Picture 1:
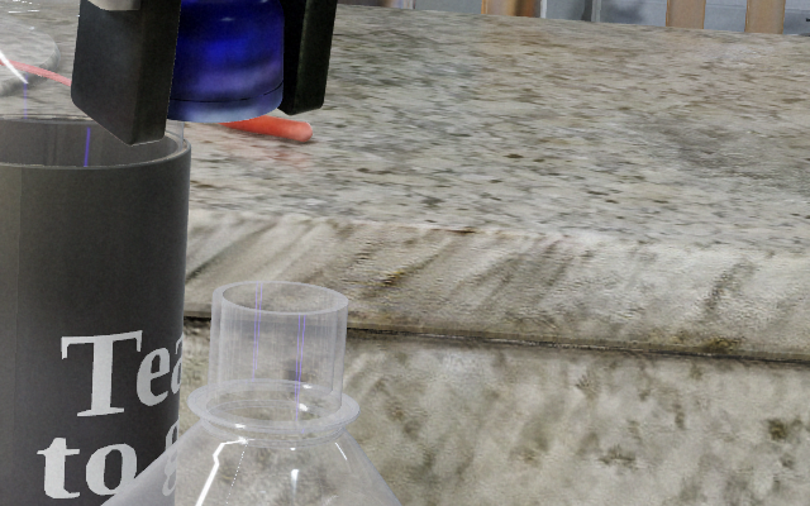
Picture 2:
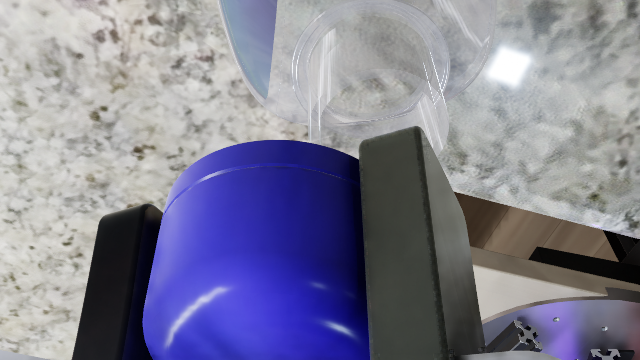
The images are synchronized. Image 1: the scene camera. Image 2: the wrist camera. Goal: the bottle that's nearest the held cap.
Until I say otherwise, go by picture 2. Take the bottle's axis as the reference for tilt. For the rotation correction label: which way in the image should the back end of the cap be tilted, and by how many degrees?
Right, 3°
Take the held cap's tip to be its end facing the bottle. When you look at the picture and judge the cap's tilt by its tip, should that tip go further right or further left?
The tip should go further left.
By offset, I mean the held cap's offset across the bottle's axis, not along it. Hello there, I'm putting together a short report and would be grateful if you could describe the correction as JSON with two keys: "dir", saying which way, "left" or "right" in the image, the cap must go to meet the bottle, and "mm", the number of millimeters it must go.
{"dir": "right", "mm": 14}
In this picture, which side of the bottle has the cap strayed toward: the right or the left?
It has strayed toward the left.
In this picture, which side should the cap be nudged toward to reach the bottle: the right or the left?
It should be nudged toward the right.
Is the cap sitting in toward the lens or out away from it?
in
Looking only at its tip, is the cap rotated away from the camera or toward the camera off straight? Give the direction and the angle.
Toward the camera, 8°
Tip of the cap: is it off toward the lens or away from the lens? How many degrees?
Toward the lens, 8°
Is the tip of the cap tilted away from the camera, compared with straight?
No
